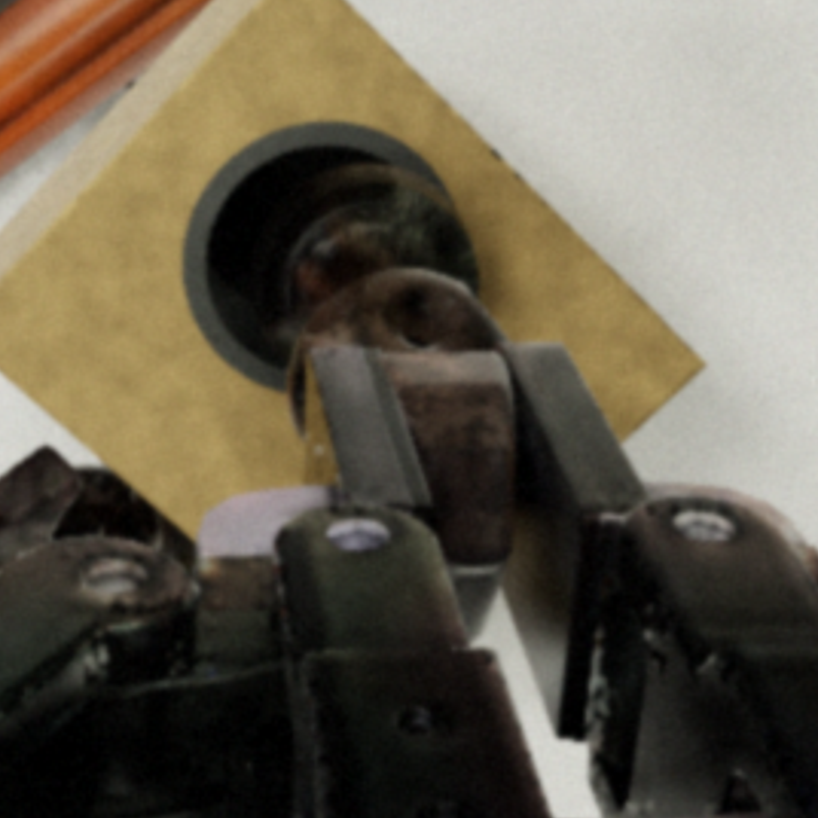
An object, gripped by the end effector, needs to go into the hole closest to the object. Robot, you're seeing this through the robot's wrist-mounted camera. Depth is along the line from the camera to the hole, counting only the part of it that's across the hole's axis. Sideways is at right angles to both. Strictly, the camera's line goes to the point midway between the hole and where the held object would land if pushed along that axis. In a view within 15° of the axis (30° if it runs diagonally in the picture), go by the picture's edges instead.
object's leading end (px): (361, 274)
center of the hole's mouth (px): (323, 263)
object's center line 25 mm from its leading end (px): (387, 324)
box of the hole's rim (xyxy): [205, 145, 440, 375]
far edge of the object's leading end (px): (404, 370)
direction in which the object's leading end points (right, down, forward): [-0.02, -0.35, 0.94]
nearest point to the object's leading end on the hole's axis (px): (323, 264)
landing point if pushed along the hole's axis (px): (360, 273)
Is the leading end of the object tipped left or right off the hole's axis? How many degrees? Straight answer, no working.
0°
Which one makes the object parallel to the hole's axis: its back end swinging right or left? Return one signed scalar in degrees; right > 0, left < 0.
0
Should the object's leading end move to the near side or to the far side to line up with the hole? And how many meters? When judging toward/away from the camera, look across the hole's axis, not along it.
0.0035 m to the near side
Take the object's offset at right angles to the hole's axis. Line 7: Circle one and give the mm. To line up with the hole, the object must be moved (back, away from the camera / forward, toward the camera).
Forward, toward the camera, 3.5 mm
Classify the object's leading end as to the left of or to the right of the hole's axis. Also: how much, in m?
0.0040 m right
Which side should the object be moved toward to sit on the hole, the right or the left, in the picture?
left
